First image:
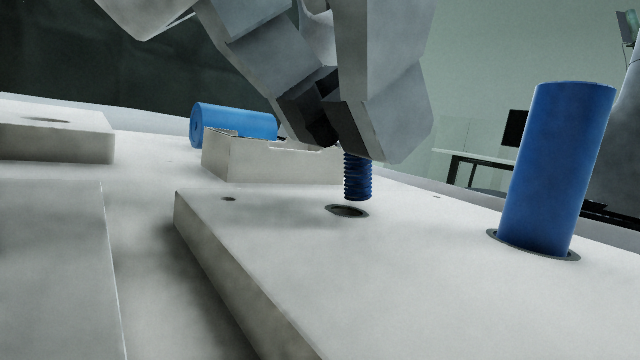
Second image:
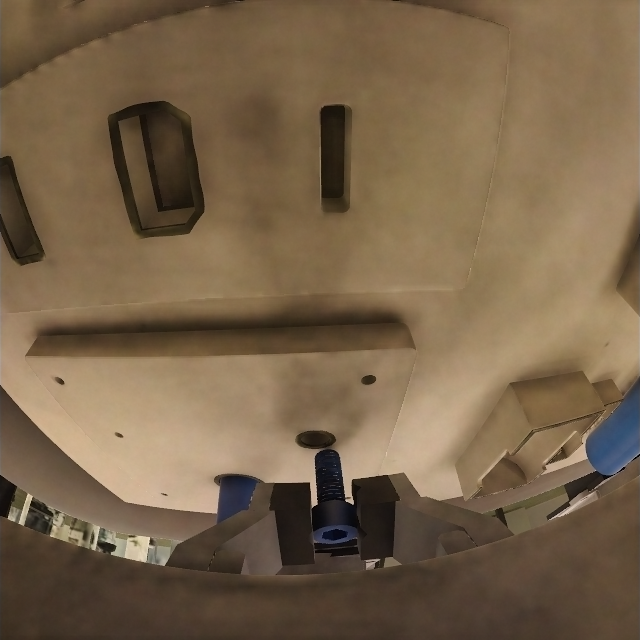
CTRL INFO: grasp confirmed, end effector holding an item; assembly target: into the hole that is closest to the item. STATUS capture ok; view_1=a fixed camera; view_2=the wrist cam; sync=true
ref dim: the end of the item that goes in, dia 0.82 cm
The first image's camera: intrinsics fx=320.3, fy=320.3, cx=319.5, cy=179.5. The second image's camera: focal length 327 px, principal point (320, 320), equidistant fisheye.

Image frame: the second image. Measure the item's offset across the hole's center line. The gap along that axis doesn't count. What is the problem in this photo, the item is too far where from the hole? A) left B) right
B
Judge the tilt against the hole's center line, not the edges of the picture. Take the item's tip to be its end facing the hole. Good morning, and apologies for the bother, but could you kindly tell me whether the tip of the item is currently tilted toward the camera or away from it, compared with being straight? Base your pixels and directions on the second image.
Away
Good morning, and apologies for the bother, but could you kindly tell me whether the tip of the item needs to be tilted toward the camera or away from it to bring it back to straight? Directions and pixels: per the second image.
Toward
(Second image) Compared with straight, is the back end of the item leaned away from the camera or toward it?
Toward the camera
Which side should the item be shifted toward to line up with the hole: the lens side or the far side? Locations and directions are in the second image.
the lens side
